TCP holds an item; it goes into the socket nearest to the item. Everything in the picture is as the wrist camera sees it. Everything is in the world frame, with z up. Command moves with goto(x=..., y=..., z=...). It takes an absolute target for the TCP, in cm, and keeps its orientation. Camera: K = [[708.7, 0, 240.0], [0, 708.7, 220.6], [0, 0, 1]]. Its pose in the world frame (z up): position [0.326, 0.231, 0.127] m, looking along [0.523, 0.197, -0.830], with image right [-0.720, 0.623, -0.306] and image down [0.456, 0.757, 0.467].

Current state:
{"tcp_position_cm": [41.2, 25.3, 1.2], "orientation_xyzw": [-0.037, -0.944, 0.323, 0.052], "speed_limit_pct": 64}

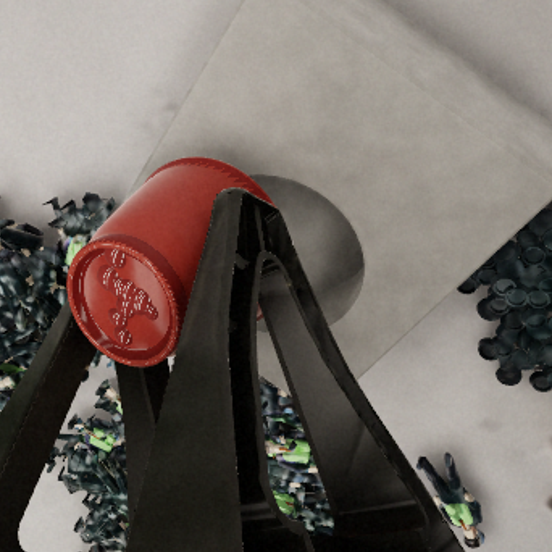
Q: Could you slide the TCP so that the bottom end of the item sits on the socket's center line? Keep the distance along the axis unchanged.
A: goto(x=40.9, y=26.7, z=1.2)

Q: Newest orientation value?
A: [-0.037, -0.944, 0.323, 0.052]
